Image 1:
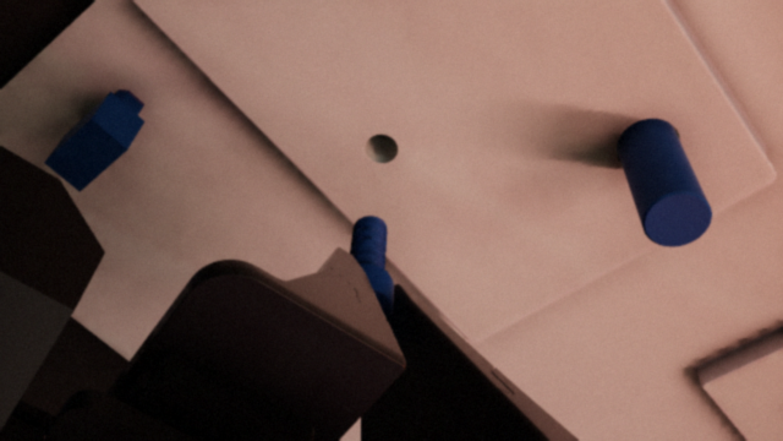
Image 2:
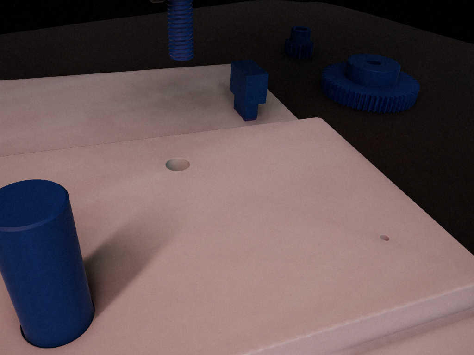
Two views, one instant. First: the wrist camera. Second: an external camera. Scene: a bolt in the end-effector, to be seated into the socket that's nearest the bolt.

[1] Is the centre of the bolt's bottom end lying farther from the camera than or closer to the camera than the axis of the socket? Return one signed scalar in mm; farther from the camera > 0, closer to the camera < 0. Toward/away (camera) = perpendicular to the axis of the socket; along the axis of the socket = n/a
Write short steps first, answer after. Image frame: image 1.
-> Image 1: leading end at (370, 229), socket at (381, 149)
Image 2: leading end at (181, 56), socket at (177, 164)
Let g be the gap along the axis, d the offset away from image 1's camera, and s the offset to the right in image 1
s ≈ -0.3 mm
In image 1 it looks 19.0 mm out along the axis: 0.5 g + 0.87 d = 19.0
In image 2 it looks 34.8 mm out along the axis: 0.84 g + 0.3 d - 0.46 s = 34.8
Solving: g = 42.1 mm, d = -2.4 mm
So: -2.4
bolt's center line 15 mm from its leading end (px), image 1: (366, 269)
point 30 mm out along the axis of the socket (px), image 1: (373, 209)
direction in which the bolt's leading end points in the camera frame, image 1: [0.04, -0.58, 0.81]
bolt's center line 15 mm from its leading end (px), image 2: (179, 7)
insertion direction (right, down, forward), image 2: [-0.06, 0.82, 0.57]
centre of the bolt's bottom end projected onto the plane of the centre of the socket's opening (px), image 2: (183, 165)
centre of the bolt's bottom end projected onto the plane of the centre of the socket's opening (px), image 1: (381, 141)
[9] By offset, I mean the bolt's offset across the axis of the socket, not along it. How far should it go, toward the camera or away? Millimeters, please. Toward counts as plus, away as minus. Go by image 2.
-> -1.1 mm
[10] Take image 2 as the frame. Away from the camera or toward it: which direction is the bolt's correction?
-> Away from the camera.
